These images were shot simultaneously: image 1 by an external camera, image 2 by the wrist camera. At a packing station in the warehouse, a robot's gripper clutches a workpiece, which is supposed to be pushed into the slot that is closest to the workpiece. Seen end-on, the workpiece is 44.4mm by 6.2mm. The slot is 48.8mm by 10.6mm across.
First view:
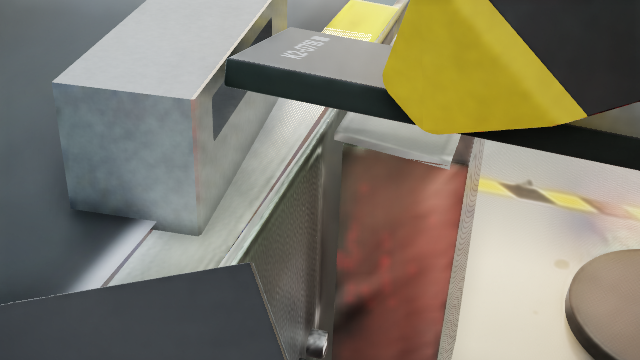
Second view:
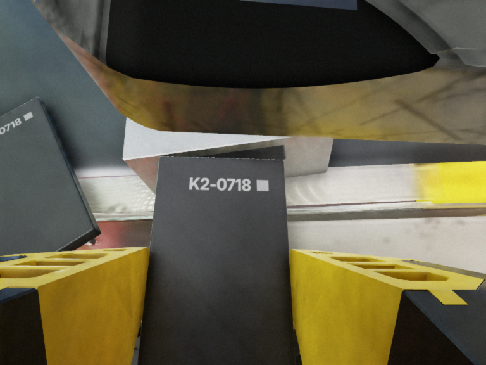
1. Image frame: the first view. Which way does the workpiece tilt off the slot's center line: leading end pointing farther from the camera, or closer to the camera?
Farther
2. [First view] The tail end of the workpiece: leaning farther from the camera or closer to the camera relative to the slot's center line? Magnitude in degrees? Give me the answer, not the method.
3 degrees closer
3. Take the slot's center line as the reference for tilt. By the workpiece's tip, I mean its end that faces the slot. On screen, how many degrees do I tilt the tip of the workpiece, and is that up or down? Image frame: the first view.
4°, down
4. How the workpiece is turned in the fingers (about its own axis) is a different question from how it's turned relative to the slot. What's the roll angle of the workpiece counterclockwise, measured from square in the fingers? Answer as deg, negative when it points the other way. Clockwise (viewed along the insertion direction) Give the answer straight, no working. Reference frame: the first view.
1
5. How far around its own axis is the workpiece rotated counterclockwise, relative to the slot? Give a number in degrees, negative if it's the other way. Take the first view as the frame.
-12
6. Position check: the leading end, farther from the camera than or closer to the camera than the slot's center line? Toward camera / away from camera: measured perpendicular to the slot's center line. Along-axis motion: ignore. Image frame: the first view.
Closer
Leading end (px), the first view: (259, 53)
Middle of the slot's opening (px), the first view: (245, 73)
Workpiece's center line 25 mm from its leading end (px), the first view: (364, 73)
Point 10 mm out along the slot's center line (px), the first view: (287, 78)
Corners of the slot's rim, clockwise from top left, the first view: (271, 15), (271, 54), (213, 142), (211, 97)
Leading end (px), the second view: (222, 161)
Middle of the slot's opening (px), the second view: (222, 160)
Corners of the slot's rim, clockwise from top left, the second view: (155, 162), (285, 144), (286, 159), (164, 175)
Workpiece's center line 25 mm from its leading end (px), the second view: (220, 228)
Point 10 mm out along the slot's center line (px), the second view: (223, 184)
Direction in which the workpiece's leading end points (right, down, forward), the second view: [0.00, -0.92, 0.40]
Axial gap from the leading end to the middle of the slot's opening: 3 mm
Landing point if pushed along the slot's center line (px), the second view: (222, 153)
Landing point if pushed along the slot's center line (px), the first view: (246, 52)
